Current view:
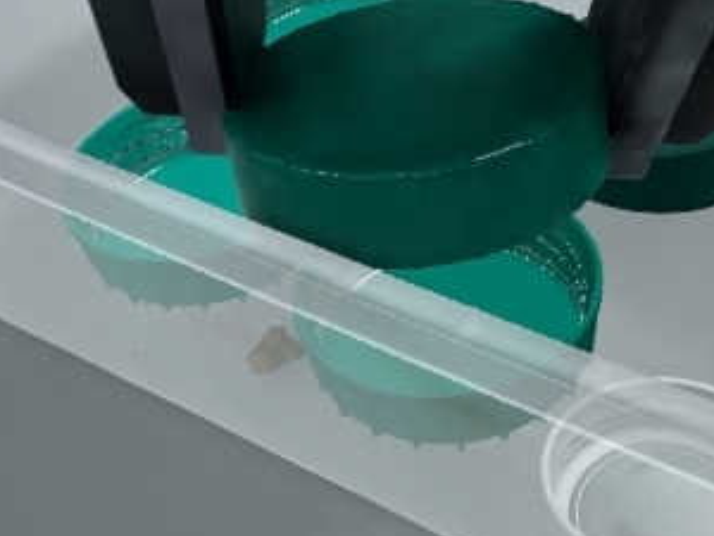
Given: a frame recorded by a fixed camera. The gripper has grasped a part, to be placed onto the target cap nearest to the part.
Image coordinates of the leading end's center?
x=421, y=160
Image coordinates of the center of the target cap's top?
x=444, y=277
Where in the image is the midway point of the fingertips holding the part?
x=417, y=99
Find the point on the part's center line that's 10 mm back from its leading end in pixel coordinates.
x=411, y=75
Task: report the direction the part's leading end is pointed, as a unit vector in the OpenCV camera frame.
[0.13, 0.73, 0.67]
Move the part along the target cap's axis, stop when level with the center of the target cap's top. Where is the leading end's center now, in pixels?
x=439, y=309
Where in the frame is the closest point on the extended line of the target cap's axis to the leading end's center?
x=427, y=128
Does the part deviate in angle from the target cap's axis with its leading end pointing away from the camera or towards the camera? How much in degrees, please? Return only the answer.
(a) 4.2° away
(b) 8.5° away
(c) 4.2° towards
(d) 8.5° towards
d
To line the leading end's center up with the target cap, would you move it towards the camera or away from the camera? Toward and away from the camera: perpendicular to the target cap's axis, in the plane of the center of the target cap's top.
away
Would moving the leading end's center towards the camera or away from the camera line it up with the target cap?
away
